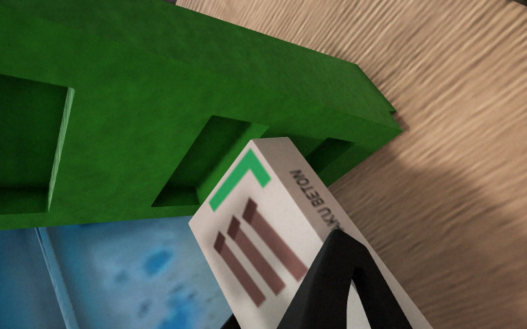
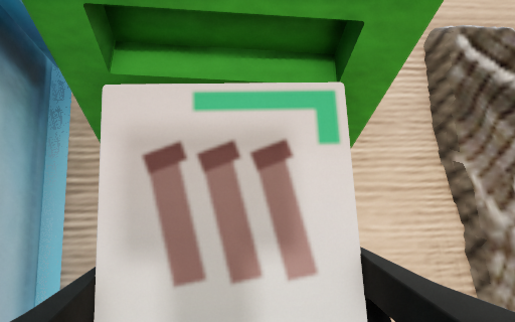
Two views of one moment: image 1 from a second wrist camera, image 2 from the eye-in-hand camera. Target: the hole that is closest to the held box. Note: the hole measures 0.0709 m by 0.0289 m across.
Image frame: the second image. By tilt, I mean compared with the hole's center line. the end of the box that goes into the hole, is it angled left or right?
left
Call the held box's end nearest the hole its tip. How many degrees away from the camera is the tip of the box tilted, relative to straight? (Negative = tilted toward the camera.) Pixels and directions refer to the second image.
-11.3°
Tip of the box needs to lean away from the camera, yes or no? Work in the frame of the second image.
Yes
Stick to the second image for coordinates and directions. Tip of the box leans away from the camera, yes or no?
No
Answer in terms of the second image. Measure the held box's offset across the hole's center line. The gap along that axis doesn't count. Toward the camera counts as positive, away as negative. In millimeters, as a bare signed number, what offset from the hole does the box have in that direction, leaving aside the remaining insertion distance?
-14.3
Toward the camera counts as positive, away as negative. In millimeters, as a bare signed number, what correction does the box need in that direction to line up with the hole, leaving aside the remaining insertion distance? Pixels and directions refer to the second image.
14.3
